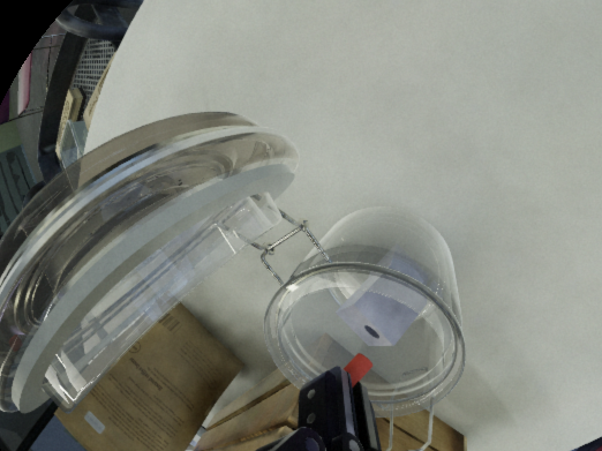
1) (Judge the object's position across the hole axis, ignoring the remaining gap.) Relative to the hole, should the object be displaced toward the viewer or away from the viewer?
Away from the viewer
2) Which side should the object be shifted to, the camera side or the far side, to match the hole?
The far side, 10.2 mm.
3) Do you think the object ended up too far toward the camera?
Yes
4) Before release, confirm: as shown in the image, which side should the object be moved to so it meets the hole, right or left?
Left
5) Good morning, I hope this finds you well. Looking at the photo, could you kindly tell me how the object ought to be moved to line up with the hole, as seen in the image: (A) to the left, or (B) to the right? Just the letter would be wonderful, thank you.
A
